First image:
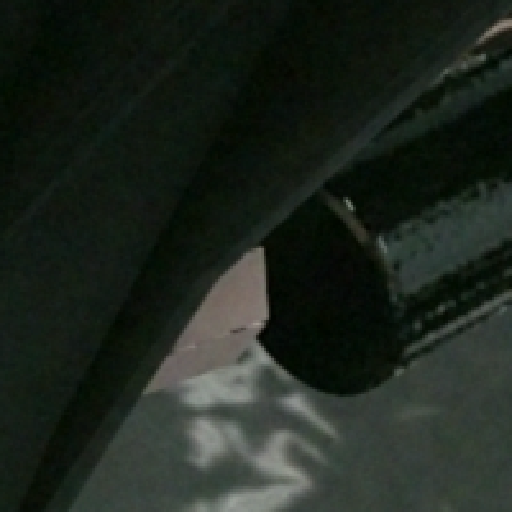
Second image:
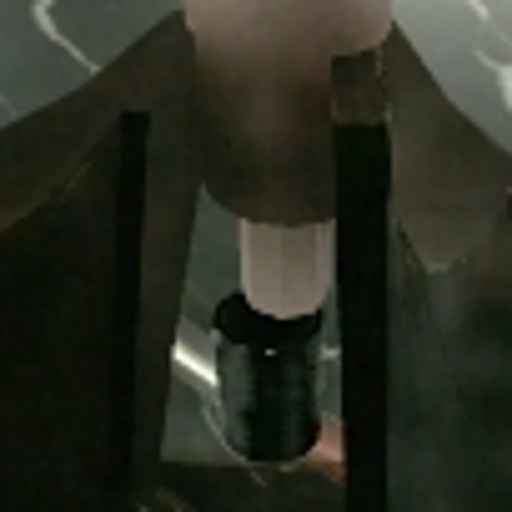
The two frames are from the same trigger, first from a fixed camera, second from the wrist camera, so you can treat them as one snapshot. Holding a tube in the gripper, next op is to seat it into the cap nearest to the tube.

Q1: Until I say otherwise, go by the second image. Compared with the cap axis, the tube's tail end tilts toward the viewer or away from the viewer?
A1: toward

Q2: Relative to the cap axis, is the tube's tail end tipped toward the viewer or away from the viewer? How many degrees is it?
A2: toward, 10°

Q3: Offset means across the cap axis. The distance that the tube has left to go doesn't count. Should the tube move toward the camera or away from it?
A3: away

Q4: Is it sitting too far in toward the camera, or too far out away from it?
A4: Too far in toward the camera

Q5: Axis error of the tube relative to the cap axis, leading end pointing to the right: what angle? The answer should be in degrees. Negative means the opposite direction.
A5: 0
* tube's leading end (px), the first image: (199, 272)
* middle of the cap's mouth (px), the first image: (306, 282)
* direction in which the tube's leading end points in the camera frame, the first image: [0.62, -0.25, 0.74]
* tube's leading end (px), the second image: (285, 287)
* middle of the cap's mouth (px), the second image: (268, 316)
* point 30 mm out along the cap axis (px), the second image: (267, 149)
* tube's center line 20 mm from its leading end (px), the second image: (285, 187)
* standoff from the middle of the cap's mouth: 8.0 mm
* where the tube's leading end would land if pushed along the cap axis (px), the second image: (285, 328)
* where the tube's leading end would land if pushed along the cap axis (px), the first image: (281, 229)
